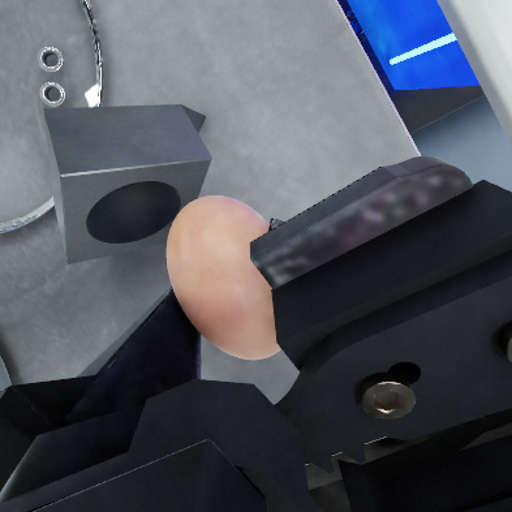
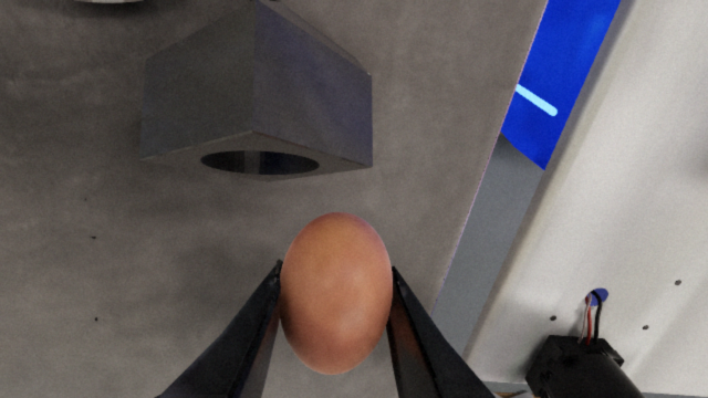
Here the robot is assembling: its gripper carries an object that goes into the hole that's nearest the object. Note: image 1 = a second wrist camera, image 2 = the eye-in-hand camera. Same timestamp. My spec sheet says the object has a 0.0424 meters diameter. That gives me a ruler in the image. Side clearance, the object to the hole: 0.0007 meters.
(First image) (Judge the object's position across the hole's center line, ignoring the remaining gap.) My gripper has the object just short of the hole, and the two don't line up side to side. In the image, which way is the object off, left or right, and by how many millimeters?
Right, 24.7 mm

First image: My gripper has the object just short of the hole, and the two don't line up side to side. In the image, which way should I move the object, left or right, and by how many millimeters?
Left, 24.7 mm

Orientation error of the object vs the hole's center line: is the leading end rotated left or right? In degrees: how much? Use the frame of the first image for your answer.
Left, 1.4°

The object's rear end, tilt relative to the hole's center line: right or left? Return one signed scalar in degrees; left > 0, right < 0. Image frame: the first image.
-1.4

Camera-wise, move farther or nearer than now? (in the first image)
Farther

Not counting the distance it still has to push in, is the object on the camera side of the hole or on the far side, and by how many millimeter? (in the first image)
On the camera side, 18.1 mm.

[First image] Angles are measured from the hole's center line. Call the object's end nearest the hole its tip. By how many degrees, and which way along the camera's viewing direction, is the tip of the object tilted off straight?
11.1° toward the camera

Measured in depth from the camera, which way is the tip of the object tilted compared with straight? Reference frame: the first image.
Toward the camera
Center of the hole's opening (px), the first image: x=135, y=214
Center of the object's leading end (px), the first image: x=195, y=202
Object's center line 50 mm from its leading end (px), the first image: x=257, y=324
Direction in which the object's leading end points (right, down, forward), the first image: [-0.43, -0.83, 0.35]
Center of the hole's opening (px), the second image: x=262, y=164
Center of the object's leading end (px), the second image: x=341, y=212
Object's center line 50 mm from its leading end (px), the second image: x=331, y=343
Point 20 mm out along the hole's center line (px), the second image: x=260, y=216
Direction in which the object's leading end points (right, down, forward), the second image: [0.08, -1.00, -0.06]
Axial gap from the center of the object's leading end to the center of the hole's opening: 18.5 mm
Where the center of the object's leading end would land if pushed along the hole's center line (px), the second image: x=341, y=163
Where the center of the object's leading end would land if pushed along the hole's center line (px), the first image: x=178, y=169

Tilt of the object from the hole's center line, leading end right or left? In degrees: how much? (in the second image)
Right, 3.2°

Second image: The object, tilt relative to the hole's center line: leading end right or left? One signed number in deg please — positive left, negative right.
-3.2
